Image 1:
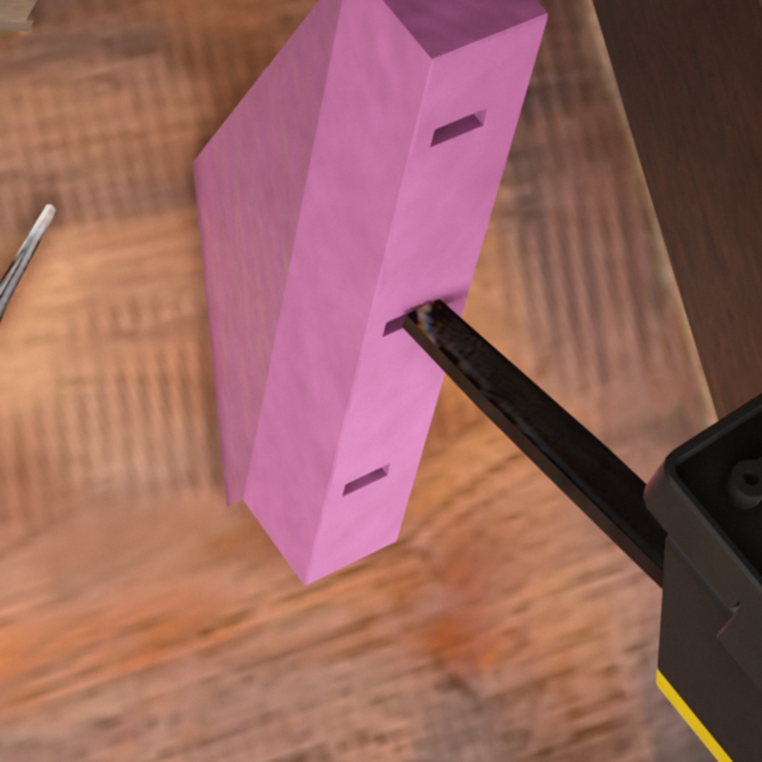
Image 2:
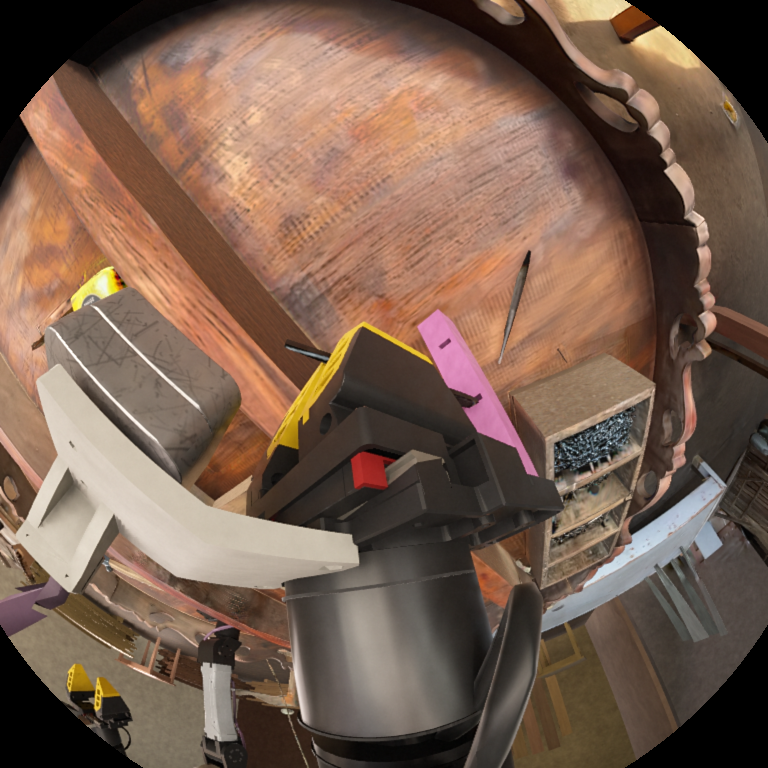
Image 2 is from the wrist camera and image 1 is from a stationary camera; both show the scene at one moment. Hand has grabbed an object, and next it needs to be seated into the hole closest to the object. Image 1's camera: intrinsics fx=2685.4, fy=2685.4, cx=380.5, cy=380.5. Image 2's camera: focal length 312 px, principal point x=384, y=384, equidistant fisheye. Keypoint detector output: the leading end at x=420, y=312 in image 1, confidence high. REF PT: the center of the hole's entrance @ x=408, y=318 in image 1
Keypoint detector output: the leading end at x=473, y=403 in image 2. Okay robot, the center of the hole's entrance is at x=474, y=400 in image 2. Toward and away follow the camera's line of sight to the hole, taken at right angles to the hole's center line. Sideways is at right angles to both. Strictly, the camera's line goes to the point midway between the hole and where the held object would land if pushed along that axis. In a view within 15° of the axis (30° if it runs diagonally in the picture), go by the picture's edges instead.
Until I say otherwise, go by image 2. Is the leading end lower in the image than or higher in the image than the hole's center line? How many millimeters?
lower, 2.5 mm
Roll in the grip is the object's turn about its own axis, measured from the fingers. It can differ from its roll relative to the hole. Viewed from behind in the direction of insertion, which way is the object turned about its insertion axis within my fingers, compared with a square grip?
Clockwise
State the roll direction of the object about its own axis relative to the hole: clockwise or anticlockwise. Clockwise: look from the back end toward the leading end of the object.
clockwise
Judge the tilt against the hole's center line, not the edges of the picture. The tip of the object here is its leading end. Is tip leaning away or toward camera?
toward
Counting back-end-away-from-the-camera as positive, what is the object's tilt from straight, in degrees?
2 degrees
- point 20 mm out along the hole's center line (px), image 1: x=467, y=394
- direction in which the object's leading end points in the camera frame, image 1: [-0.66, -0.65, 0.38]
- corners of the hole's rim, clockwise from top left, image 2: x=467, y=401, x=480, y=392, x=483, y=398, x=469, y=407
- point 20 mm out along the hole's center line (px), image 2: x=461, y=392
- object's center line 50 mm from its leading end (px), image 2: x=427, y=390
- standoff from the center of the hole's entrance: 0.8 mm
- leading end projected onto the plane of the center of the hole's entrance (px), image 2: x=473, y=403
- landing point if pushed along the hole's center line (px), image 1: x=418, y=309
